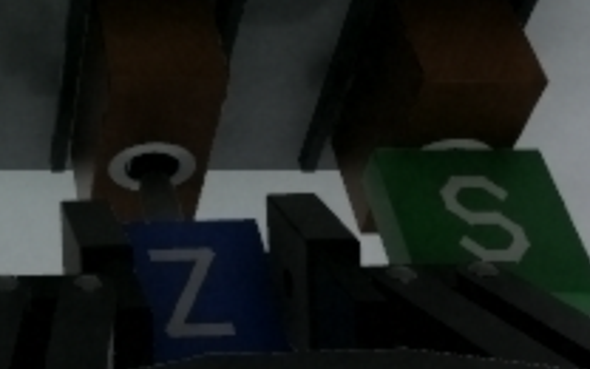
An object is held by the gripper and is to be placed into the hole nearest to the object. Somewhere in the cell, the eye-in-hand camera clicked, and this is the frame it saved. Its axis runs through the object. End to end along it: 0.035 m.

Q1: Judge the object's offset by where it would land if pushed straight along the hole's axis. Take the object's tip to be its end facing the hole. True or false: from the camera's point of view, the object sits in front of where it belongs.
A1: False

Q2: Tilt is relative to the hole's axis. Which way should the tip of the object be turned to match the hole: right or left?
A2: Right

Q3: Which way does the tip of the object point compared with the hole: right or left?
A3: Left

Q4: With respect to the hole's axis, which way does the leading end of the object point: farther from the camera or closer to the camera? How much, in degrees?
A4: Farther, 4°

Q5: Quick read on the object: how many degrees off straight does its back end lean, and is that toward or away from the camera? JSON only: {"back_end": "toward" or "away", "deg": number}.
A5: {"back_end": "toward", "deg": 4}

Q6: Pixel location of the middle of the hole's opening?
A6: (152, 167)

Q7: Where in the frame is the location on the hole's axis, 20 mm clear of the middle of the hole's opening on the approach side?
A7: (175, 285)

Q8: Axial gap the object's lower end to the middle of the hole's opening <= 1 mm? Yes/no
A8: Yes

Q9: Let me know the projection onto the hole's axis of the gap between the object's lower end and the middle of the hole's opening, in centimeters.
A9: 0.1 cm

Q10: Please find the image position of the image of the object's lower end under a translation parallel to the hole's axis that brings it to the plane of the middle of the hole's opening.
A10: (152, 174)

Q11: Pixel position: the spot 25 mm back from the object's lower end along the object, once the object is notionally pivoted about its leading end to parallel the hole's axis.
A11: (182, 328)

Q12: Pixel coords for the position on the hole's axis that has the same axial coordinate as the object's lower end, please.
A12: (152, 170)
